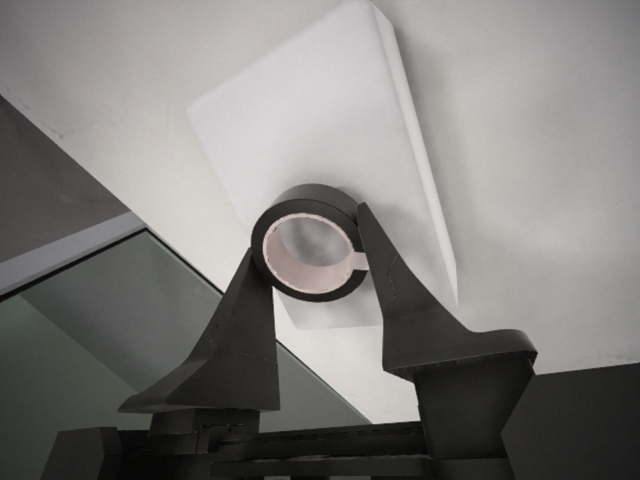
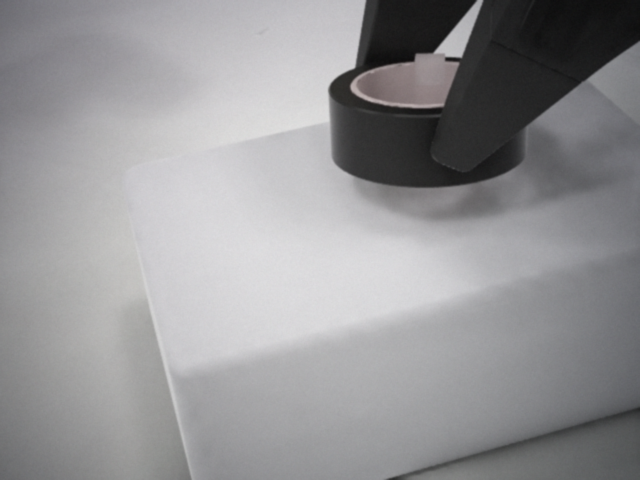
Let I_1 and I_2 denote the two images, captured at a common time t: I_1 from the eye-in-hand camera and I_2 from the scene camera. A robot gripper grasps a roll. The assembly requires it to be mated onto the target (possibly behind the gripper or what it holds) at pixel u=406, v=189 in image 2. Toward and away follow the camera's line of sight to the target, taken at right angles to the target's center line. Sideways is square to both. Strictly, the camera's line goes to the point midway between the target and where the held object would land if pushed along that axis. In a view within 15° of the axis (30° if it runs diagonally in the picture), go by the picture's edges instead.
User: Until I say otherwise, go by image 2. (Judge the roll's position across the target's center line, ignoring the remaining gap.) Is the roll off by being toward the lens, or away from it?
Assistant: Away from the lens, 2.1 mm.
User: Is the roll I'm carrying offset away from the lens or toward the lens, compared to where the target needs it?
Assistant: It's offset away from the lens.
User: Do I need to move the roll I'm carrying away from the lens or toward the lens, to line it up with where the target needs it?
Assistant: I need to move it toward the lens.
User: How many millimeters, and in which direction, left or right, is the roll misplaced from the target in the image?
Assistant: 6.7 mm, right
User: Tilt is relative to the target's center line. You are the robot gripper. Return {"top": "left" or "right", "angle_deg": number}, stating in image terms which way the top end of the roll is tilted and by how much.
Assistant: {"top": "right", "angle_deg": 3}
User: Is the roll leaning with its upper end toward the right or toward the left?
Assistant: Its upper end is leaning toward the right.
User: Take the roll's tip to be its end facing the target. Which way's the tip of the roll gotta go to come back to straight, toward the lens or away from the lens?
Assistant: Away
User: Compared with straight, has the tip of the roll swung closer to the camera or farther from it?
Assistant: closer
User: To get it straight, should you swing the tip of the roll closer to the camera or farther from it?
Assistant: farther
